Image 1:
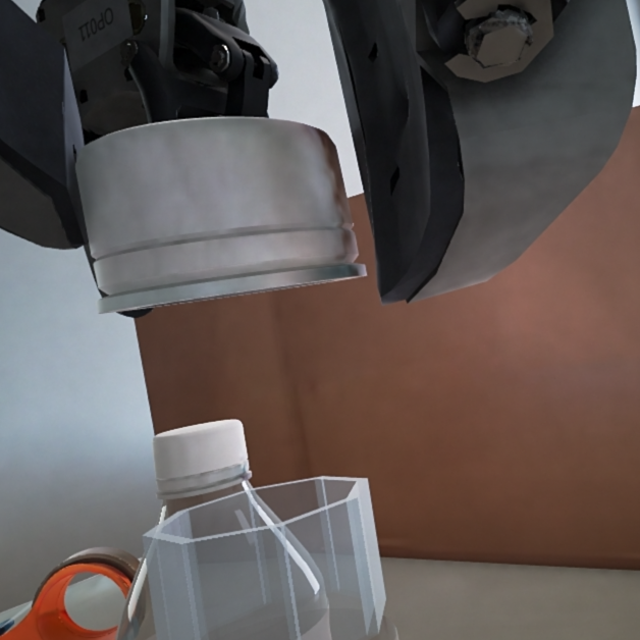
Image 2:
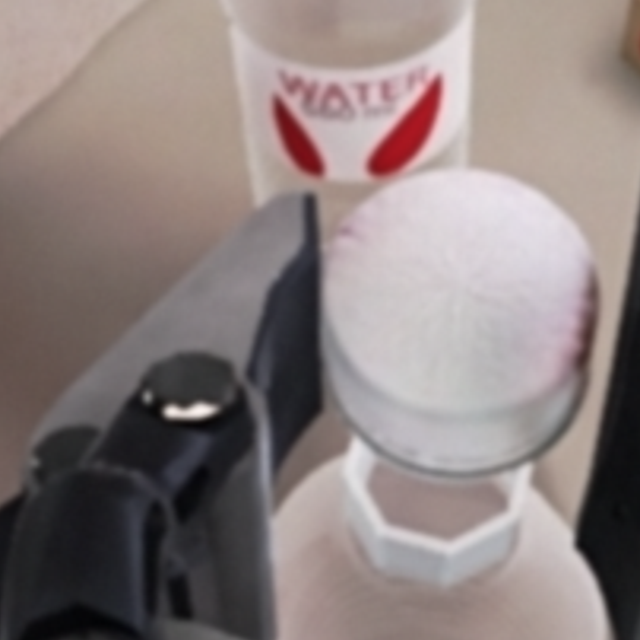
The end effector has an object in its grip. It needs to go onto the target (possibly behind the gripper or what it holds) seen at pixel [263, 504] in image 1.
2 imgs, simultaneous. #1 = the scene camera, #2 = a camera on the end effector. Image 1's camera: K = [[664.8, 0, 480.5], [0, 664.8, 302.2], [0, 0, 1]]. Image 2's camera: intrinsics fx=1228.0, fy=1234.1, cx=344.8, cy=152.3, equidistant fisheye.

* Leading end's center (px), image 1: (240, 293)
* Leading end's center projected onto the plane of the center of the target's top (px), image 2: (447, 444)
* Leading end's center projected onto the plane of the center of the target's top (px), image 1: (271, 498)
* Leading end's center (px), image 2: (457, 354)
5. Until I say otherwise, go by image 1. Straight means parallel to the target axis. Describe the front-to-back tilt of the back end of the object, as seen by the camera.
Leaning toward the camera
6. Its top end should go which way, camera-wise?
Away from the camera.
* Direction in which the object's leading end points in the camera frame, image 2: [0.04, 0.54, 0.84]
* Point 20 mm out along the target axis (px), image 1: (240, 348)
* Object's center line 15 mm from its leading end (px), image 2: (463, 301)
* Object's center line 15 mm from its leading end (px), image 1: (222, 181)
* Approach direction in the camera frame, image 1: [0.16, 0.99, -0.04]
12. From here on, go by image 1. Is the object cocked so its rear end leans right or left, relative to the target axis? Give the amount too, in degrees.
Left, 1°
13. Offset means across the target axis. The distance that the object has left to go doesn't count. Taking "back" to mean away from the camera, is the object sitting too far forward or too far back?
too far back
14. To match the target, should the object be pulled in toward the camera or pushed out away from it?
Pulled in
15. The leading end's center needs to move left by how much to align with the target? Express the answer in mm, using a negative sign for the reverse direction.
1.1
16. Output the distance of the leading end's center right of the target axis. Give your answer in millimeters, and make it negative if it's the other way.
1.1
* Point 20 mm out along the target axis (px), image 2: (446, 400)
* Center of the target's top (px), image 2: (439, 462)
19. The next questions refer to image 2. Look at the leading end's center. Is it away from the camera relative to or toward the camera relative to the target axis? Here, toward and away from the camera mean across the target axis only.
Away
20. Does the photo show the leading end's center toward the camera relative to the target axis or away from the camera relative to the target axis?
Away
